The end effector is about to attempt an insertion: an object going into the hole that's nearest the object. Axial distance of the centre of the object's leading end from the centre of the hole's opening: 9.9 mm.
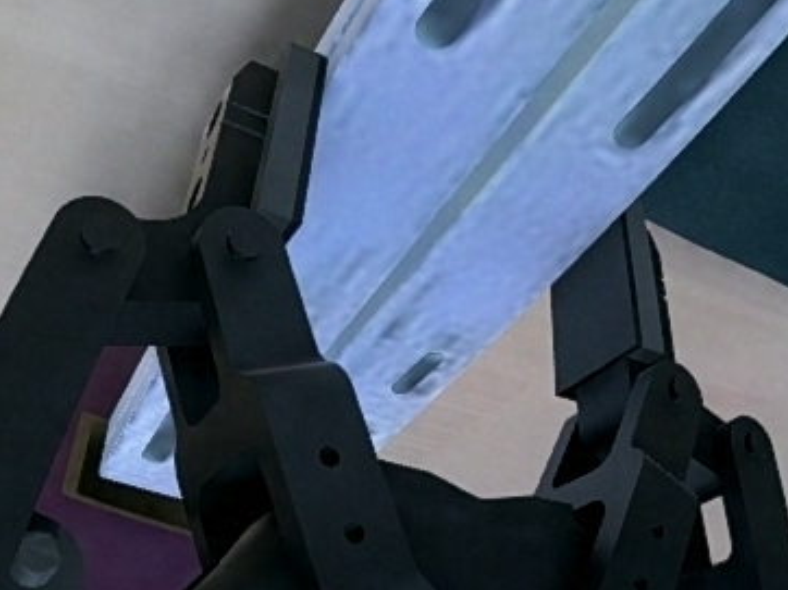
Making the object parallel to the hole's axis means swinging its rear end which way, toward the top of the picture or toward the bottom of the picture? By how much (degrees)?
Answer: 4° down
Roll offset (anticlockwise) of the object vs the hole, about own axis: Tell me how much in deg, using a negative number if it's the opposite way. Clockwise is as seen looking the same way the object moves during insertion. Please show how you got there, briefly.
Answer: Across its leading end, its midline runs from (103, 447) to (294, 499)
Matched to the hole, that would run from (103, 446) to (294, 500)
So it's rolled about 1° anticlockwise
=> +1
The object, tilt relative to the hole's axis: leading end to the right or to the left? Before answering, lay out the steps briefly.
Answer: Leading end at (201, 475)
50 mm back along its center line: (264, 396)
If it were straight, that would be at (276, 412)
The difference has a component of 13.4 px to the left
At about 3.73 px/mm, that's 13.4 / 3.73 = 3.6 mm
Its rear end leans asin(3.6 / 50) = 4° that way, so its leading end points to the right
=> Right
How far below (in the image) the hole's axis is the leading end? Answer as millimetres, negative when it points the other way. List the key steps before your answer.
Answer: Leading end at (201, 475), hole at (186, 490)
Gap along the axis ≈ 9.9 mm
Pushed straight in, it lands at (189, 485)
Its miss has a component of 5.5 px toward the top of the picture
Scale that way ≈ 3.01 px/mm
Offset = 5.5 / 3.01 = 1.8 mm
=> -1.8
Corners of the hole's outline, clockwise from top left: (93, 419), (285, 484), (278, 555), (75, 494)
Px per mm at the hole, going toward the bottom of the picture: 3.0
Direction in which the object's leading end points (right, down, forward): [-0.47, 0.64, 0.60]
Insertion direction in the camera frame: [-0.53, 0.57, 0.63]
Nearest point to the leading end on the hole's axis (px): (198, 480)
